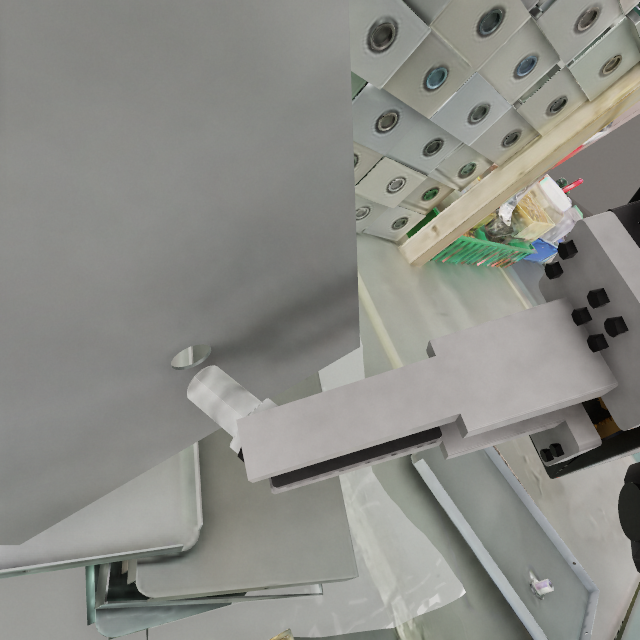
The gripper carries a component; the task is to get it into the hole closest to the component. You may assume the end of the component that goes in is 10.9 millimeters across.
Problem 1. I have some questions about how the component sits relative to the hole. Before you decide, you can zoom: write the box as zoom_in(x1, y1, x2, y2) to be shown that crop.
zoom_in(140, 320, 290, 470)
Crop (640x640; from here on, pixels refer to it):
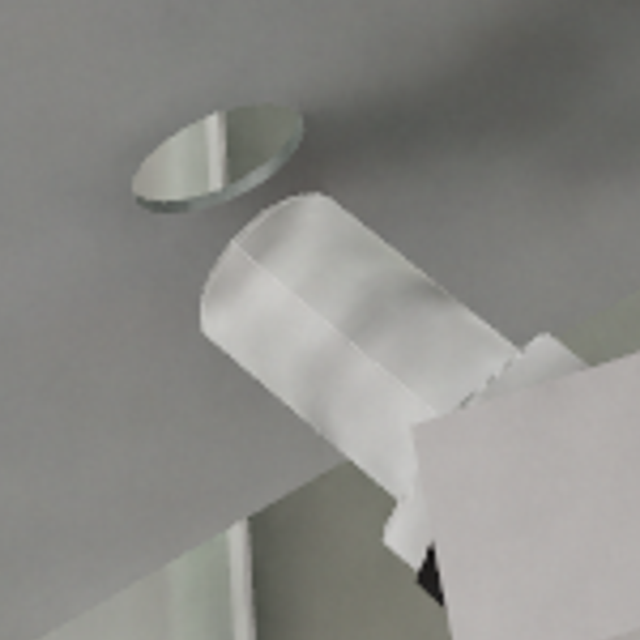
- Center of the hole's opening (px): (218, 158)
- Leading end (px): (262, 261)
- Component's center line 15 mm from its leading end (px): (438, 406)
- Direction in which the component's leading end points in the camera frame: [-0.78, -0.53, 0.34]
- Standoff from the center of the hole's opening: 8.0 mm
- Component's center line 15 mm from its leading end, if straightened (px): (364, 469)
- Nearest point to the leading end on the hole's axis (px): (268, 260)
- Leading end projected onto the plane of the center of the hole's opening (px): (213, 159)
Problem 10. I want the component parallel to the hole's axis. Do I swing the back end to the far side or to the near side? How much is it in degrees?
Far side, 4 deg
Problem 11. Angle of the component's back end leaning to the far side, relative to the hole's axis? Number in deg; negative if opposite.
-4
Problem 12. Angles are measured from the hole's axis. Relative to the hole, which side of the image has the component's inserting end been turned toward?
Left
